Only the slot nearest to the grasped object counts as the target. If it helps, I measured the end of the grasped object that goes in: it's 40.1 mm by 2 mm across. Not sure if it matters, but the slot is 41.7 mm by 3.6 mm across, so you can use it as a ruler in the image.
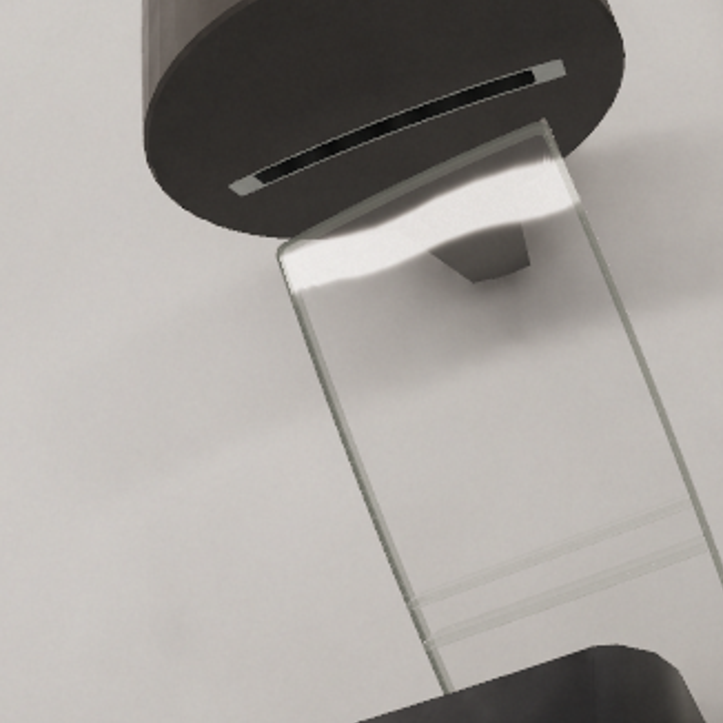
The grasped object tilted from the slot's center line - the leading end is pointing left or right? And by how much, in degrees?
7 degrees left
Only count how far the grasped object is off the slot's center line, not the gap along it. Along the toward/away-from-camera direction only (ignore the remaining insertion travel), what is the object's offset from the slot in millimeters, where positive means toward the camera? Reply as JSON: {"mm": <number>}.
{"mm": 1.8}
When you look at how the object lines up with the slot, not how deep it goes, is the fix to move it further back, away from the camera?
Yes
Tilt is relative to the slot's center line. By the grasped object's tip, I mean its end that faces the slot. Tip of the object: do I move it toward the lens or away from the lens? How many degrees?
Away from the lens, 7°
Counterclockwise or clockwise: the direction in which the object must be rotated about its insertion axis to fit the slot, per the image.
clockwise
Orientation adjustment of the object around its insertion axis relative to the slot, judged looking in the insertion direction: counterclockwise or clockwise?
clockwise
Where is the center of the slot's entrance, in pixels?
x=389, y=125
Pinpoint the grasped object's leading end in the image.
x=404, y=183
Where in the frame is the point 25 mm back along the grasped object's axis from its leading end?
x=470, y=354
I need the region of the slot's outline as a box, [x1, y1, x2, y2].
[252, 68, 536, 184]
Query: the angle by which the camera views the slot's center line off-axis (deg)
55
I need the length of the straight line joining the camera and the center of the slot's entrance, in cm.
11.5 cm
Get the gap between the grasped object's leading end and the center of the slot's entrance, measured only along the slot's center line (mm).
11.1
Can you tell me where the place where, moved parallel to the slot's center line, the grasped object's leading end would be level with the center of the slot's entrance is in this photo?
x=390, y=117
